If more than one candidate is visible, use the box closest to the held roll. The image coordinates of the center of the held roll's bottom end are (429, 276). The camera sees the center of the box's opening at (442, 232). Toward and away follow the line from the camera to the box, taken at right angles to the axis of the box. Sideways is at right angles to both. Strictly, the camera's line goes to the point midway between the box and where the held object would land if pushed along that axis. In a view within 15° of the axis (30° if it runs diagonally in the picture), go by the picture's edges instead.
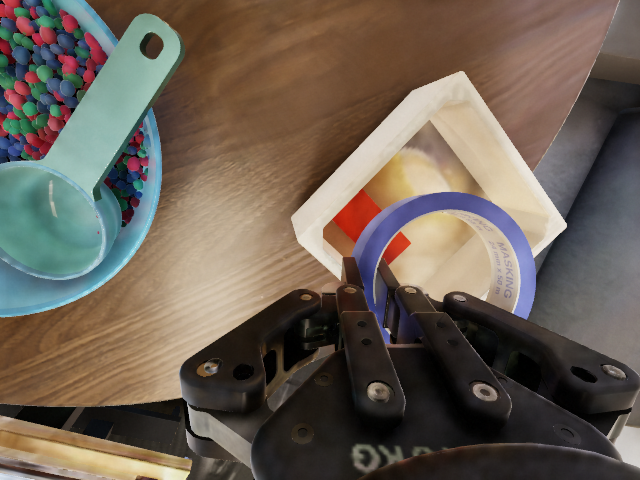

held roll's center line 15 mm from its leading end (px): (440, 282)
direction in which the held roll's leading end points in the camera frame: [-0.08, -0.09, 0.99]
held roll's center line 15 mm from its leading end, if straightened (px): (442, 287)
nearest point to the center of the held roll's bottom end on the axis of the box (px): (456, 239)
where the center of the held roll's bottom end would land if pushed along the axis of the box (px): (416, 267)

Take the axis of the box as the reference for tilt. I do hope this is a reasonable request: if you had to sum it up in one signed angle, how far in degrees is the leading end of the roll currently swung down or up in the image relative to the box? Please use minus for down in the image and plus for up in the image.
-7°

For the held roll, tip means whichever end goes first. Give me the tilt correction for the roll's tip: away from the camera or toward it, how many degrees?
Toward the camera, 10°
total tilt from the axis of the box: 12 degrees
